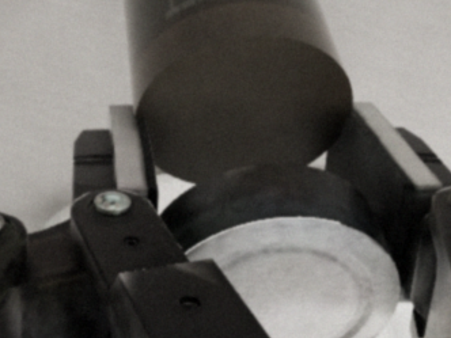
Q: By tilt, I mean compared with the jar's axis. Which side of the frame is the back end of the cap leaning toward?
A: Right

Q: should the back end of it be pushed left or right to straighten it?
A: left

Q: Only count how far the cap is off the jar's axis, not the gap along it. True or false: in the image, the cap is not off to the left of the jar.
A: False

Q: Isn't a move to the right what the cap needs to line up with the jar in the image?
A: Yes

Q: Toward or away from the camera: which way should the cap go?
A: Toward the camera

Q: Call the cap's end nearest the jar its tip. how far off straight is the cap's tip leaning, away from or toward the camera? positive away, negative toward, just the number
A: +7°
